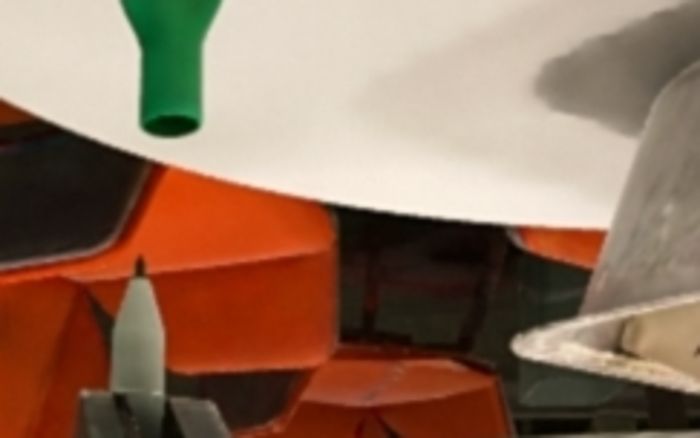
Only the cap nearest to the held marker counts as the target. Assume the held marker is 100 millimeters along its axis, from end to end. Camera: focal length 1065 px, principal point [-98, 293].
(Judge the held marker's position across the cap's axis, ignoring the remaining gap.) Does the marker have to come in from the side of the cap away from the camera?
Yes
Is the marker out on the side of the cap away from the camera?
Yes
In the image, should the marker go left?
No
